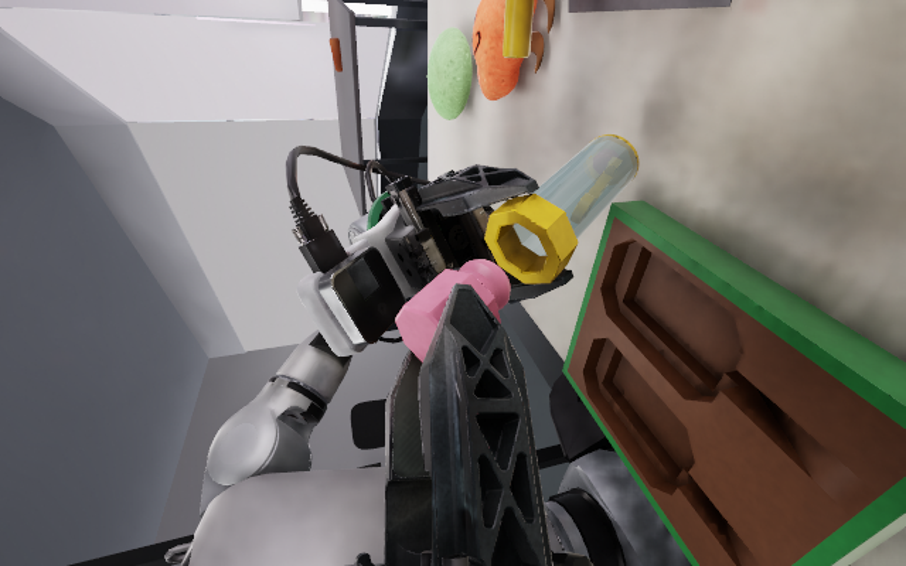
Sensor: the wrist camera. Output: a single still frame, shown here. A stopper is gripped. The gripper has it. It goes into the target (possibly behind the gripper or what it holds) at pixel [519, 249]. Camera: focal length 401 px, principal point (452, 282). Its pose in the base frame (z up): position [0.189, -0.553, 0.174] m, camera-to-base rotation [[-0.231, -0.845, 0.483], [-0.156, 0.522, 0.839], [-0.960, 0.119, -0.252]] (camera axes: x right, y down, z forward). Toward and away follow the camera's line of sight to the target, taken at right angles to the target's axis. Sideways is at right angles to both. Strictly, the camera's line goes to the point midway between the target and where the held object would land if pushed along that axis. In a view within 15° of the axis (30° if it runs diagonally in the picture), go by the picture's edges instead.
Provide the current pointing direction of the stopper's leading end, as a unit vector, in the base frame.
[0.61, 0.11, -0.79]
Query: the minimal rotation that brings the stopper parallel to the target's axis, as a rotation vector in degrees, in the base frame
[-5, 2, -4]
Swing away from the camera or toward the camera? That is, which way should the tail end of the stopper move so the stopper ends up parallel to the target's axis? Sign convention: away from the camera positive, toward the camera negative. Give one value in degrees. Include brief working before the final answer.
If it were straight, the stopper would be seen about 57° from end-on
It's seen about 50° from end-on
Its tail end leans 57 - 50 = 7° toward the camera, so its leading end points away from the camera
Answer: +7
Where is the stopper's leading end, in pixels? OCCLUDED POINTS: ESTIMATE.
(489, 279)
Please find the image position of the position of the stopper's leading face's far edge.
(478, 290)
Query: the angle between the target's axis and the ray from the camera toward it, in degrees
51°
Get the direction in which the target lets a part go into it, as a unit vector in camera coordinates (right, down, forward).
[0.65, -0.59, 0.49]
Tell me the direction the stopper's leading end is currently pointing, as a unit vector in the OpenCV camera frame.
[0.60, -0.55, 0.58]
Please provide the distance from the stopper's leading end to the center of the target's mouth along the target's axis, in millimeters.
22.0 mm
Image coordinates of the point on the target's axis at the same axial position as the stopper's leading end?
(487, 280)
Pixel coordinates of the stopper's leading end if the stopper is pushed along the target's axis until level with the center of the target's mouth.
(522, 248)
